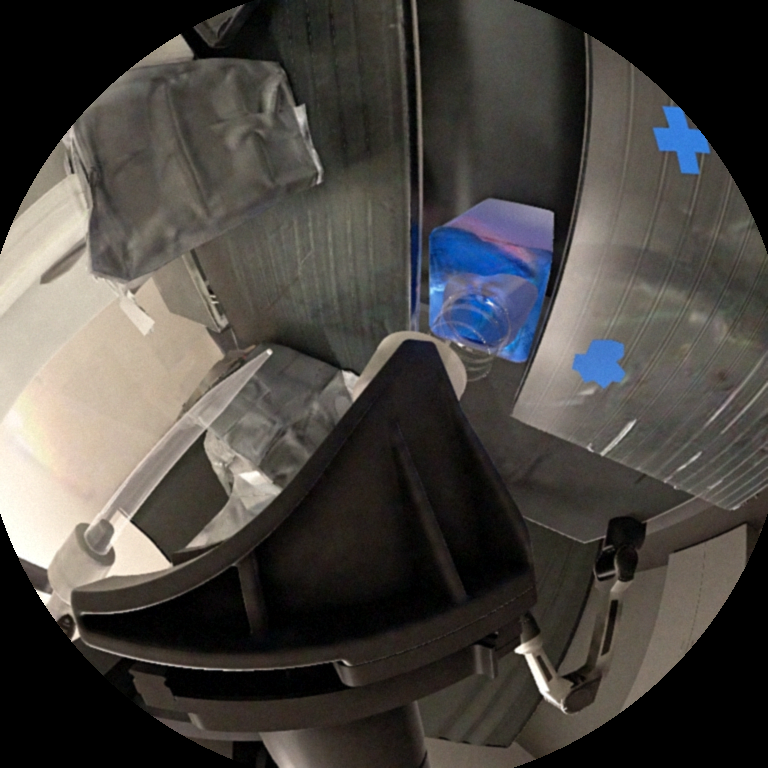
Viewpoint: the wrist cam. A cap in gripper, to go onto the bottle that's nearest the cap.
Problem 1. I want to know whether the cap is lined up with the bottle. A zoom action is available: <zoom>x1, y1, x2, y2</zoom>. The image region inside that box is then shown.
<zoom>310, 220, 510, 420</zoom>
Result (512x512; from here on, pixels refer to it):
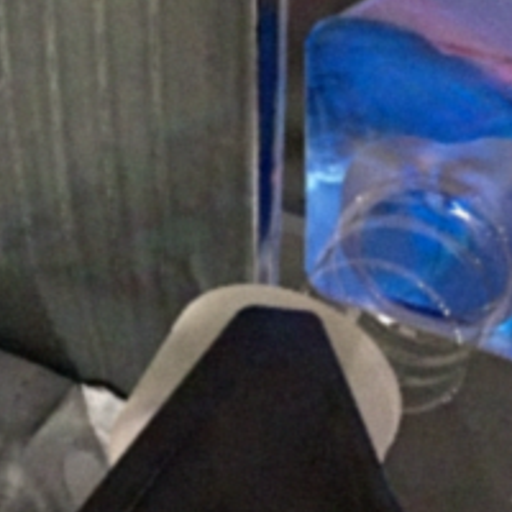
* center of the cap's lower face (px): (283, 381)
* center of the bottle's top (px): (376, 344)
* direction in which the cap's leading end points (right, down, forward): [0.44, -0.71, 0.55]
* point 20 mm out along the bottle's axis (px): (332, 420)
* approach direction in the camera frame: [0.51, -0.67, 0.54]
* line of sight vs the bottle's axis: 44°
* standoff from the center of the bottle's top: 1.5 cm
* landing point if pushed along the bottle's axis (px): (319, 328)

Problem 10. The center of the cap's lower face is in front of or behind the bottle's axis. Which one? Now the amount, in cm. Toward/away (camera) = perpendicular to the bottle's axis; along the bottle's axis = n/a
0.4 cm behind

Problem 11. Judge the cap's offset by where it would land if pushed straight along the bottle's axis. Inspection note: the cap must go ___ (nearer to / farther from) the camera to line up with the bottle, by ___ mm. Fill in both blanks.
Nearer to, 4 mm

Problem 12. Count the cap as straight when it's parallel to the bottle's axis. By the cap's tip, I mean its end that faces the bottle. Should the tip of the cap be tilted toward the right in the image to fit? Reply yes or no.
yes
